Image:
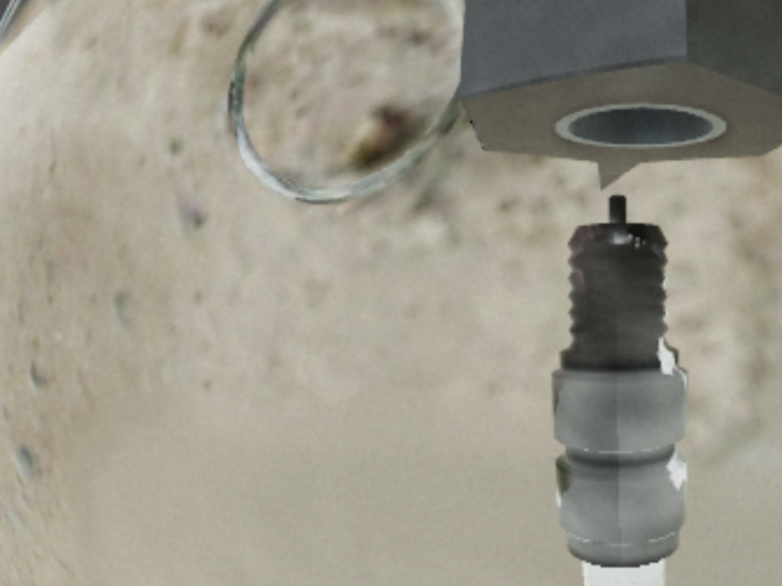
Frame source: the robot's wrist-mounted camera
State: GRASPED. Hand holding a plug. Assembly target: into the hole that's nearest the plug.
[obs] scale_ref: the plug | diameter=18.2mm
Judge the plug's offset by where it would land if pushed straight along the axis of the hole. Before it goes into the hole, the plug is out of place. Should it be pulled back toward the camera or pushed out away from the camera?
Pushed out
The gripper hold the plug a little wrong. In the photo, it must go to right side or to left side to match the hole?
Right side
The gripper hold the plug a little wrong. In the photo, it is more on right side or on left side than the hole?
Left side
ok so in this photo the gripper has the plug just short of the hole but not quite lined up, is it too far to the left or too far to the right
too far to the left
